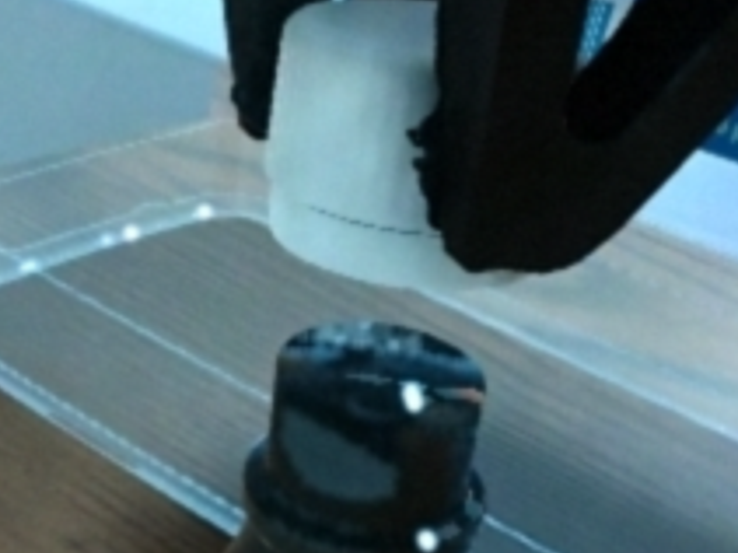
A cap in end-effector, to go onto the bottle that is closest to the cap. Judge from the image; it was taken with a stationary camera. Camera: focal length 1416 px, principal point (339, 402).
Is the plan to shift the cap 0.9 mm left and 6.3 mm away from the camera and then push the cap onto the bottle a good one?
No. Swing the cap's rear end 4 deg towards the camera, pivoting on its bottom. Then make that move, and push it straight on.
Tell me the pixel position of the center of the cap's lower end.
(408, 237)
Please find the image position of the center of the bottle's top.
(381, 371)
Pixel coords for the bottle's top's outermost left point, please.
(275, 356)
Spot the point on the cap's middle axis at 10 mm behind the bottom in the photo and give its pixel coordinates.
(421, 142)
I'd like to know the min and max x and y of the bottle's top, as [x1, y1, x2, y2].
[275, 320, 485, 427]
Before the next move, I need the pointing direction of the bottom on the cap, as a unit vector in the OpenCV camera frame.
[-0.10, 0.89, 0.45]
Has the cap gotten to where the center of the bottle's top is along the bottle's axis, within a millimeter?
no
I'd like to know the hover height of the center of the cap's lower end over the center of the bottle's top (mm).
19.6
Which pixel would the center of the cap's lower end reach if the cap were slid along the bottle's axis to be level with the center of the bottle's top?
(385, 400)
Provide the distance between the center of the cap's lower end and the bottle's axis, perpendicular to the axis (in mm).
6.4
